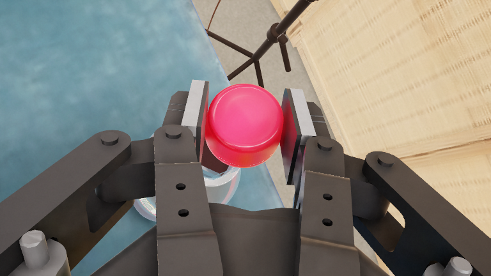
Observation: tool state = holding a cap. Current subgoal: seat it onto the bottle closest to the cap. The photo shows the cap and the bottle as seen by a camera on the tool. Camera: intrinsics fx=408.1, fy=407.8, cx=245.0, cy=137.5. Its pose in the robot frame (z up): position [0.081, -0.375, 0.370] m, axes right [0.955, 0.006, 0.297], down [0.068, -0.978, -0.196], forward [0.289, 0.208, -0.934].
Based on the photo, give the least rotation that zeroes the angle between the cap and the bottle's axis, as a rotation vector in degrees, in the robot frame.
[10, 12, 0]

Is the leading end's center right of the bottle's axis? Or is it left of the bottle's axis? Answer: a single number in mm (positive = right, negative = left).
7.3

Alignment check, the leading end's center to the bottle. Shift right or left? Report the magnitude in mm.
7.3 mm left

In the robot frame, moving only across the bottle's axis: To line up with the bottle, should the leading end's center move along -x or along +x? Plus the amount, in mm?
7.2 mm -x

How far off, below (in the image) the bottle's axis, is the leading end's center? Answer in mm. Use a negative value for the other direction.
-4.7

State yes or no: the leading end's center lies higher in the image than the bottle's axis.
yes

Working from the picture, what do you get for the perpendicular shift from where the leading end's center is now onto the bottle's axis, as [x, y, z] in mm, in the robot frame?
[-7.2, -4.8, 0.0]

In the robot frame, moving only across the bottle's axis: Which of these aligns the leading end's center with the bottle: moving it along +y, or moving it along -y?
-y

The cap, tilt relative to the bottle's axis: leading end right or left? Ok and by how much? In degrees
12 degrees right

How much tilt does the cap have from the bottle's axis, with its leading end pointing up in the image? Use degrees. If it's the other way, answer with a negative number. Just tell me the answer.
-10

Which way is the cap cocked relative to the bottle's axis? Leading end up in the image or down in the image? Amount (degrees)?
10 degrees down

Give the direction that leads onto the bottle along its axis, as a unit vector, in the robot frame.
[0.00, 0.00, -1.00]

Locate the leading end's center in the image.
[242, 132]

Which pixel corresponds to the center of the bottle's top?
[219, 146]

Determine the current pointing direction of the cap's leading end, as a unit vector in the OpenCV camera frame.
[-0.09, 0.37, 0.92]

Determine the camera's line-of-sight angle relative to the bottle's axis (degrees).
17

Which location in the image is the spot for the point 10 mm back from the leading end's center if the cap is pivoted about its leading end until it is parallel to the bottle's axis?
[249, 127]

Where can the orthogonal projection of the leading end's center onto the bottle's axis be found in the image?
[225, 142]

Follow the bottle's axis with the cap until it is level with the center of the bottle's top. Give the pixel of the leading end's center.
[235, 137]
